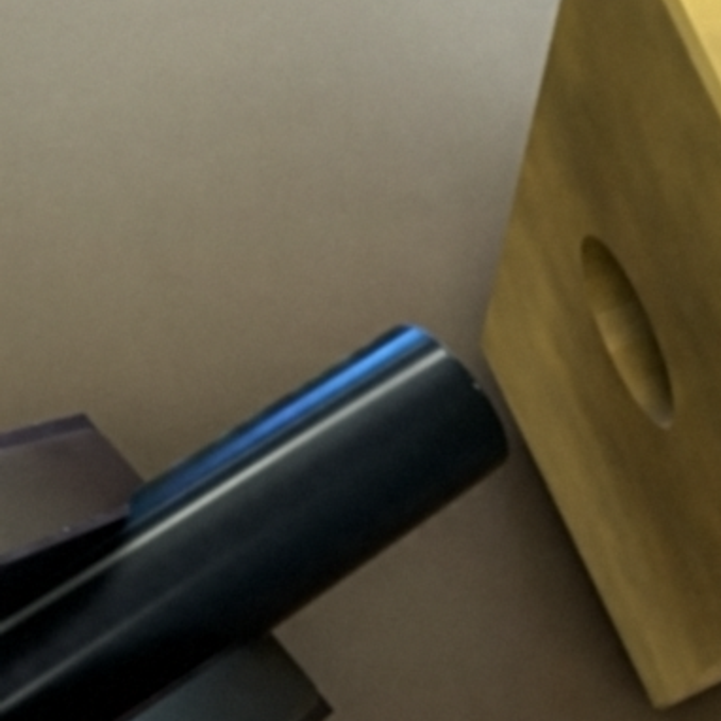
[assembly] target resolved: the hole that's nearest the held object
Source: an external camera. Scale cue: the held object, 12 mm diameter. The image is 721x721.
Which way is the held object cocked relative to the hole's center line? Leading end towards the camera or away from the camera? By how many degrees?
10° away
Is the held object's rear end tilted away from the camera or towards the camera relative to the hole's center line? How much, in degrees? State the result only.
10° towards
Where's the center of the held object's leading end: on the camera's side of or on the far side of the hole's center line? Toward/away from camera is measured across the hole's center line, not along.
camera's side
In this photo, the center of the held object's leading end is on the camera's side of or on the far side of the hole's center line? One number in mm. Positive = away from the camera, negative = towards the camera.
-2.3
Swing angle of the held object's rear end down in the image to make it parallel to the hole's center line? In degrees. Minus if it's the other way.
-13
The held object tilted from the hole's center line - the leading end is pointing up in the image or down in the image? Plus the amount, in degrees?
13° up
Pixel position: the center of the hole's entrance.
[626, 332]
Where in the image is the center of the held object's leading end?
[452, 394]
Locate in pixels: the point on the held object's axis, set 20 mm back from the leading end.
[189, 571]
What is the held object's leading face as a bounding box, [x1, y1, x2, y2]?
[393, 321, 512, 465]
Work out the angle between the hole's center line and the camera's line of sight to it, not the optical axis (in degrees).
77
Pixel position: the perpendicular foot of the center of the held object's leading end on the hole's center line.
[448, 398]
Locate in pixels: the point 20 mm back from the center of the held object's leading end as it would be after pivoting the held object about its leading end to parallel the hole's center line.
[143, 509]
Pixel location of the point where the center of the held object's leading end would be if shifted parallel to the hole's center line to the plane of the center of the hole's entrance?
[633, 327]
